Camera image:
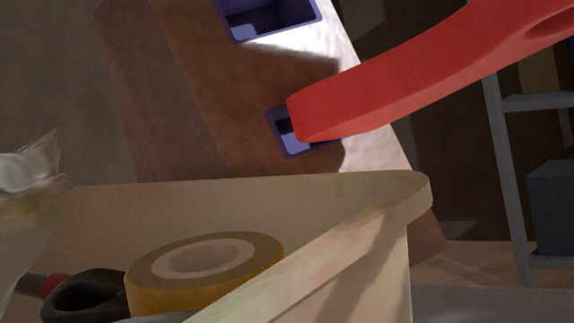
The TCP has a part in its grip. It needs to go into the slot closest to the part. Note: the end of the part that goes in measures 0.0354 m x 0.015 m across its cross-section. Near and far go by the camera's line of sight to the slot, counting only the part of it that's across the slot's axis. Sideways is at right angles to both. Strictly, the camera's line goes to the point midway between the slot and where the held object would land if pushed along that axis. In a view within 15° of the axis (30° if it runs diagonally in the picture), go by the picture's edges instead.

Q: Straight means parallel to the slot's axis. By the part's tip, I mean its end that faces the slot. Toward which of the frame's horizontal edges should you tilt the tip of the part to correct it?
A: Toward the bottom edge
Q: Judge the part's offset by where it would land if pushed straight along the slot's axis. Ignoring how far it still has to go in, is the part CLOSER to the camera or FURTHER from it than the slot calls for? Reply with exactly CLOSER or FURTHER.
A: CLOSER
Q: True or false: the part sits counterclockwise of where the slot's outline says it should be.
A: False.
